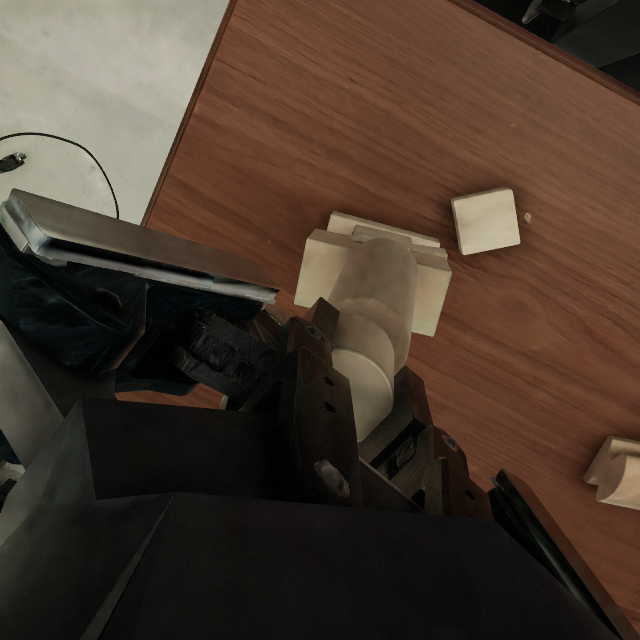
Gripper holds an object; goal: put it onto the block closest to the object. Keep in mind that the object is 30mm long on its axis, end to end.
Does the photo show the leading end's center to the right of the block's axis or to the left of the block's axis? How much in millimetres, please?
3.2 mm left
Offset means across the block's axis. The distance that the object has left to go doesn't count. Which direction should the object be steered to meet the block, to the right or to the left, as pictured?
It should be steered to the right.
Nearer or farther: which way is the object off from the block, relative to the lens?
Farther
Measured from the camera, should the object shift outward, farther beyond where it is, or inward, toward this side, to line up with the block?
Inward
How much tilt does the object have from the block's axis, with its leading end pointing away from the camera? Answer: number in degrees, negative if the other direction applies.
-2
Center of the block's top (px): (360, 344)
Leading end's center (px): (348, 356)
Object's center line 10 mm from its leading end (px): (345, 368)
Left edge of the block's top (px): (312, 336)
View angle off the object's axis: 23°
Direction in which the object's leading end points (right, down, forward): [0.12, -0.32, 0.94]
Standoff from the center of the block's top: 4.7 mm
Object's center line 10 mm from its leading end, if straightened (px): (346, 368)
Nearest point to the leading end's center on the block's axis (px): (359, 349)
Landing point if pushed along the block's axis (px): (349, 351)
